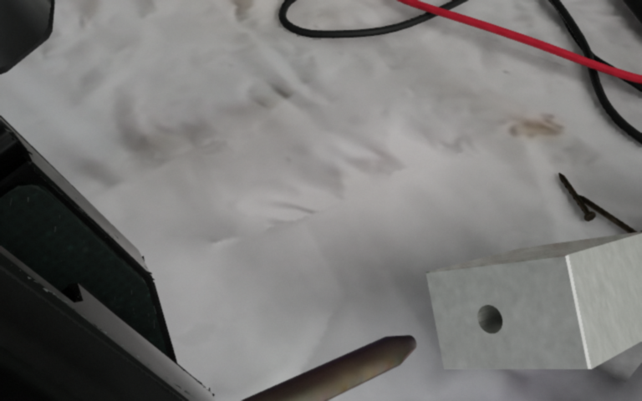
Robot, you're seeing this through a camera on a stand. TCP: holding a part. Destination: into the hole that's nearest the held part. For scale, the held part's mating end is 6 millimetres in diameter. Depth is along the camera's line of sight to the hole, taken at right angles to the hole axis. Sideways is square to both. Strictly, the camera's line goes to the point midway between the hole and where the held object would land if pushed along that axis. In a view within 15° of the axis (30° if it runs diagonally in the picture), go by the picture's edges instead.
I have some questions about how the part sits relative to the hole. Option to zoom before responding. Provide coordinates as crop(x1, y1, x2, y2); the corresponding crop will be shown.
crop(220, 41, 580, 401)
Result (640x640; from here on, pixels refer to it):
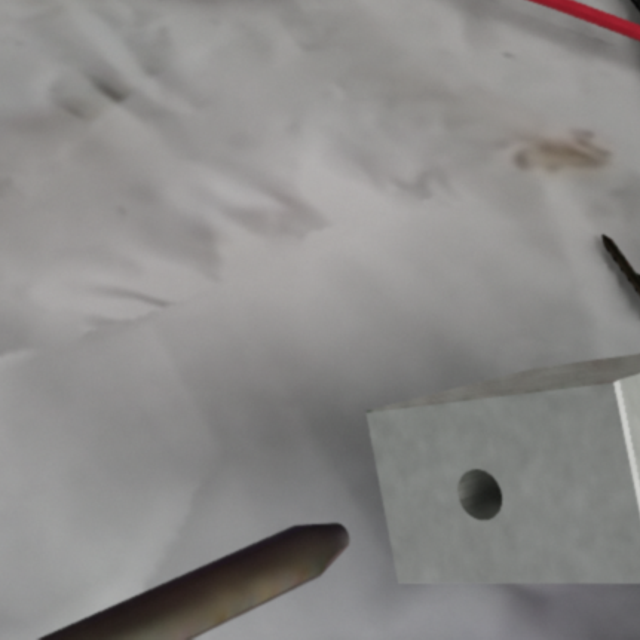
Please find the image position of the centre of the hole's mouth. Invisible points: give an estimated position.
(479,494)
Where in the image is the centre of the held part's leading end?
(339,536)
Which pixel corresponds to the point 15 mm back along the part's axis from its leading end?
(242,581)
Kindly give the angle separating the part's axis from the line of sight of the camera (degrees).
47
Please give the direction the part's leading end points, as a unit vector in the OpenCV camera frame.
[0.74, -0.18, 0.65]
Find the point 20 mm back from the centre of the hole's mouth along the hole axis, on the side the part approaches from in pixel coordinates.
(387,528)
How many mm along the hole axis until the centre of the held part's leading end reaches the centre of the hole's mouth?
32.7 mm
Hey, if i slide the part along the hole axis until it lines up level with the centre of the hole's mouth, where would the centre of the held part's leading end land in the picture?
(498,479)
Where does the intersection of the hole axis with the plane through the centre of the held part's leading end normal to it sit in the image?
(319,553)
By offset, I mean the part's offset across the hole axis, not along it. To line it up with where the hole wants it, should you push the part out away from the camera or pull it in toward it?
Push out
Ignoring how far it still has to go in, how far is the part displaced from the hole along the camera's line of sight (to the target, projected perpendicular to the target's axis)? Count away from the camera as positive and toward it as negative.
-3.7 mm
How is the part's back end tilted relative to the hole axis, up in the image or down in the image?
down
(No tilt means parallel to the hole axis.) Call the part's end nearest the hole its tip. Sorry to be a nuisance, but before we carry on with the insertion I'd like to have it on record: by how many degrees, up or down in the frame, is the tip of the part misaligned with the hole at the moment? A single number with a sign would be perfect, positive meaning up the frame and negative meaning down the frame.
+4°
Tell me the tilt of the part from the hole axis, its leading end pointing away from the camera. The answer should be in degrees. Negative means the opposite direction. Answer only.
-5
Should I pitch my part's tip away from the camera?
Yes.
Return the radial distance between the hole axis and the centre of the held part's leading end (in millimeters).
3.8
